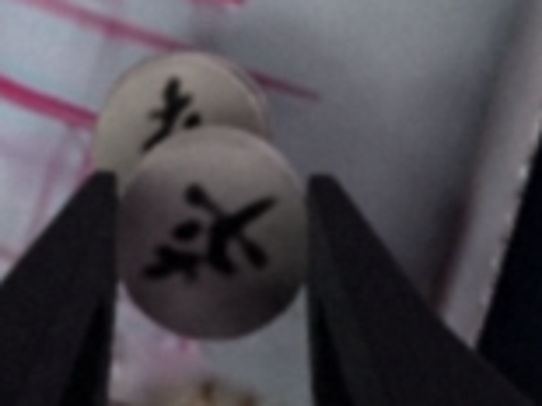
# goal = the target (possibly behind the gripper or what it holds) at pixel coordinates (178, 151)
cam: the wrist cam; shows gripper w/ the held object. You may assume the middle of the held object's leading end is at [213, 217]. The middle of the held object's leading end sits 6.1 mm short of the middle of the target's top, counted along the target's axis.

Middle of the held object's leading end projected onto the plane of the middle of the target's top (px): [214, 205]
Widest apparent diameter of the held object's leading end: 187 px
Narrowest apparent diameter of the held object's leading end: 184 px
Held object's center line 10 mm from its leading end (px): [212, 241]
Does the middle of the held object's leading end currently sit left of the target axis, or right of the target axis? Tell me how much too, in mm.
Right, 5.2 mm
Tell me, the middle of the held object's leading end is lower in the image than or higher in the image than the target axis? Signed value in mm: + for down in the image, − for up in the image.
+8.1
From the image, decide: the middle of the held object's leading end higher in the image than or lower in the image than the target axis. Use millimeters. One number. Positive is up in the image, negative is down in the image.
-8.1
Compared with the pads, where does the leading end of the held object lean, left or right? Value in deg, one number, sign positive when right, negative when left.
0
